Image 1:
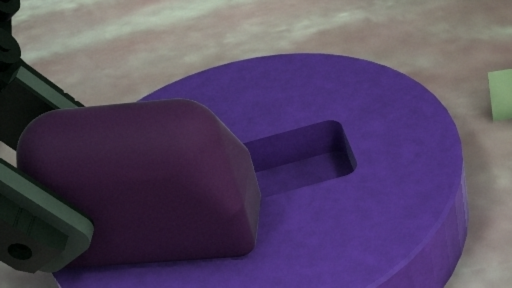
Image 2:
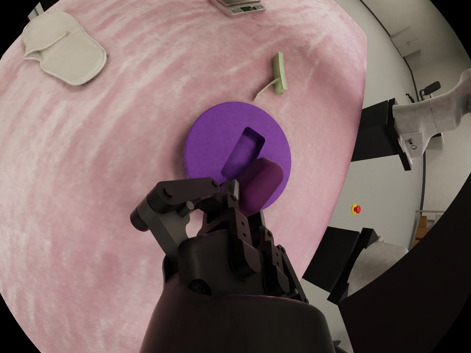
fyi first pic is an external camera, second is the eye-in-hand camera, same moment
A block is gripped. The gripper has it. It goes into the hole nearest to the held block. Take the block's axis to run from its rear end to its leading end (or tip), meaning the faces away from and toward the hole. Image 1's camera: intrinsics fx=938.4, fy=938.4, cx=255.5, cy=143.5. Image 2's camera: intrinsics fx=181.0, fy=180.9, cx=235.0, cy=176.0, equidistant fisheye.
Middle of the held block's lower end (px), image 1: (150, 228)
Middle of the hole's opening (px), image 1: (246, 171)
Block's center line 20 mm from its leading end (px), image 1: (131, 178)
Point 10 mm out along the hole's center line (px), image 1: (238, 146)
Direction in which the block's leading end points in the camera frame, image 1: [0.19, 0.74, 0.64]
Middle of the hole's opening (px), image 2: (244, 155)
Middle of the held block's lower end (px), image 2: (245, 187)
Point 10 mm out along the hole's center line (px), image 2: (248, 153)
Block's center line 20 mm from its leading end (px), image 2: (255, 187)
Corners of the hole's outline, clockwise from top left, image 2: (246, 125), (266, 139), (242, 187), (219, 174)
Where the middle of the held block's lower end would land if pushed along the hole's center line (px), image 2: (244, 187)
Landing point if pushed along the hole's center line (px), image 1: (153, 234)

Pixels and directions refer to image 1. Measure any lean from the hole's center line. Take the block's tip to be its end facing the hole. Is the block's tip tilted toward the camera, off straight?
No.

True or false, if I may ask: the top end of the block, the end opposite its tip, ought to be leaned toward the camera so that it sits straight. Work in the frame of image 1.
False

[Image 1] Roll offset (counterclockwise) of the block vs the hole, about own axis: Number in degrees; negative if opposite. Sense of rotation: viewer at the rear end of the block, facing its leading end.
-14.4

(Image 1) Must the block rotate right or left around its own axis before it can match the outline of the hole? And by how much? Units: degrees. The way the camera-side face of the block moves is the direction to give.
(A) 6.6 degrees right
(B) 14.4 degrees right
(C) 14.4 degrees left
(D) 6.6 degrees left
B

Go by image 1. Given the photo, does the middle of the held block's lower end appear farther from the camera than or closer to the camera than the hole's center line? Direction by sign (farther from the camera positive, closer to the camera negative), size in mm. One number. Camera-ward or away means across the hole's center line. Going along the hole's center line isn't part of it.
-13.5

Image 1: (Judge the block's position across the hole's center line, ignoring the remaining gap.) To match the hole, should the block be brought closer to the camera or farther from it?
Farther

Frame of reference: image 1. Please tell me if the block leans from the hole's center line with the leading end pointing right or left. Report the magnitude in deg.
0.7 degrees left

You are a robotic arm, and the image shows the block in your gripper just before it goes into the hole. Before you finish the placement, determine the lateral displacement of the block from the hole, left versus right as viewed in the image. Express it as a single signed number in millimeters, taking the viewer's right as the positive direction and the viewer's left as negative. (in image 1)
-32.1 mm

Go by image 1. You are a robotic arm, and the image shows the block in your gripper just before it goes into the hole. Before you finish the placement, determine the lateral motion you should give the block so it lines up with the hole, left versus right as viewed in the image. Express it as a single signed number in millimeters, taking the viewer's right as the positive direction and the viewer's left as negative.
+32.1 mm

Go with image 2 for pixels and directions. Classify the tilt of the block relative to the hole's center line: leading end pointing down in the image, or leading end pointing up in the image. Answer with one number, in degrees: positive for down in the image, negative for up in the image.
-1.4

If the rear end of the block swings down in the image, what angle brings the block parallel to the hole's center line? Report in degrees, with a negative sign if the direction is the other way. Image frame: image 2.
-1.4

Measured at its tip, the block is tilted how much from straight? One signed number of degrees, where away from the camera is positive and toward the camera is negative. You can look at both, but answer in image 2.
-3.0°

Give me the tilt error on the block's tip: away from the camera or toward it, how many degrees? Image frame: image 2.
Toward the camera, 3.0°

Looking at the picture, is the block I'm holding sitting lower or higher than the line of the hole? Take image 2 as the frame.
lower
